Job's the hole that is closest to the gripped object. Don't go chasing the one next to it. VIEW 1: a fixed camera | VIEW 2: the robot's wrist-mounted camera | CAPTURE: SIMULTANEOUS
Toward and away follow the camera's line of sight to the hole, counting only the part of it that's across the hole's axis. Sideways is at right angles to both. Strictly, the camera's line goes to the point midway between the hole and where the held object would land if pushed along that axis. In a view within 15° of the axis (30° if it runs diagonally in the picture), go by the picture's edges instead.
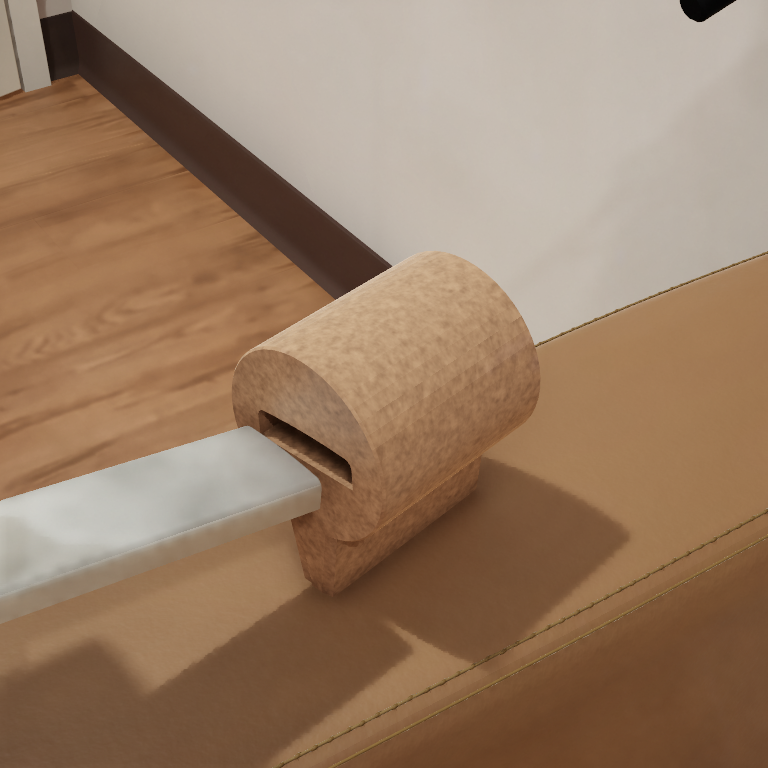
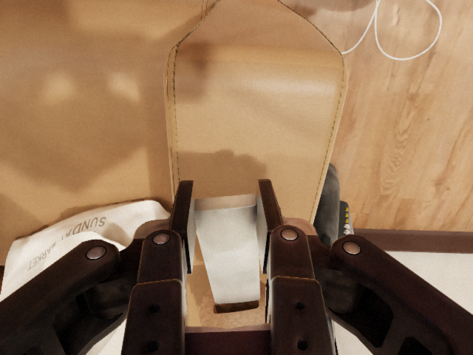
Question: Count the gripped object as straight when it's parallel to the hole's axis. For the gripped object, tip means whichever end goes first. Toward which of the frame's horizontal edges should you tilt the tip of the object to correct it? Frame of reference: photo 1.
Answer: Toward the top edge
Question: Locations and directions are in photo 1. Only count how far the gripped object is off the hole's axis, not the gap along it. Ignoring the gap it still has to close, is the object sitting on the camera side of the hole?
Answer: No
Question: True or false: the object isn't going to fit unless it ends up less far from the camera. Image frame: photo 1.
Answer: True
